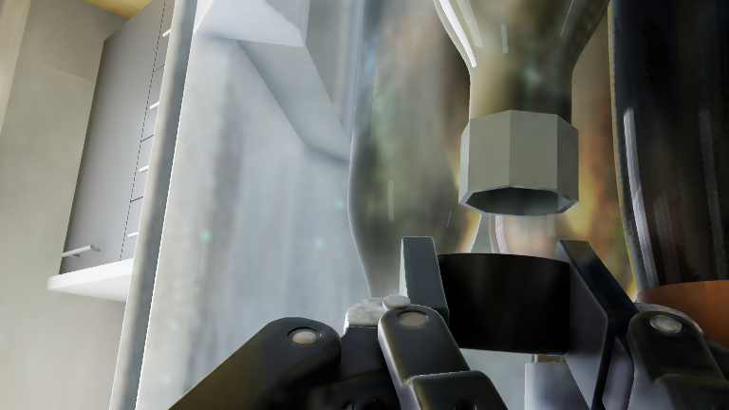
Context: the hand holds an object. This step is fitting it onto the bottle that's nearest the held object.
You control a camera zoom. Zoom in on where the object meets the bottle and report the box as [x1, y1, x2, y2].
[410, 180, 640, 410]
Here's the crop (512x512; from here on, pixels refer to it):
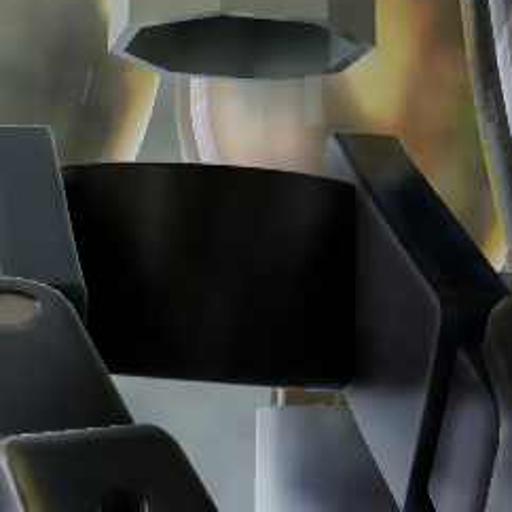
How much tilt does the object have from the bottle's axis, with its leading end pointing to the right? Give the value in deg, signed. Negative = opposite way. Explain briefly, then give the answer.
Leading end at (201, 178)
20 mm back along its center line: (193, 380)
If it were straight, that would be at (197, 380)
The difference has a component of 4.4 px to the left
At about 10.37 px/mm, that's 4.4 / 10.37 = 0.4 mm
Its rear end leans asin(0.4 / 20) = 1° that way, so its leading end points to the right
So: 1
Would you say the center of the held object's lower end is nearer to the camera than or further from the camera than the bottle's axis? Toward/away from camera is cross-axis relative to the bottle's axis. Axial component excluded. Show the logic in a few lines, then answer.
Leading end at (201, 178), bottle at (236, 50)
Gap along the axis ≈ 11.3 mm
Pushed straight on, it lands at (203, 69)
Its miss has a component of 19.6 px further from the camera
Scale that way ≈ 2.6 px/mm
Offset = 19.6 / 2.6 = 7.5 mm
So: further
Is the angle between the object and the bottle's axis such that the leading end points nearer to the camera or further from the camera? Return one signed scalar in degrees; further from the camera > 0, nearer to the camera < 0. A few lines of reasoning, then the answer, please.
If it were straight, the object would be seen about 79° from end-on
It's seen about 85° from end-on
Its rear end leans 85 - 79 = 6° further from the camera, so its leading end points nearer to the camera
So: -6
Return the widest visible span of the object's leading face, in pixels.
312
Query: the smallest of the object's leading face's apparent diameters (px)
29
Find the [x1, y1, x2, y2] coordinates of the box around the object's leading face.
[49, 160, 360, 194]
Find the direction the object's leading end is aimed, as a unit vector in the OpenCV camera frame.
[0.07, -0.98, 0.16]
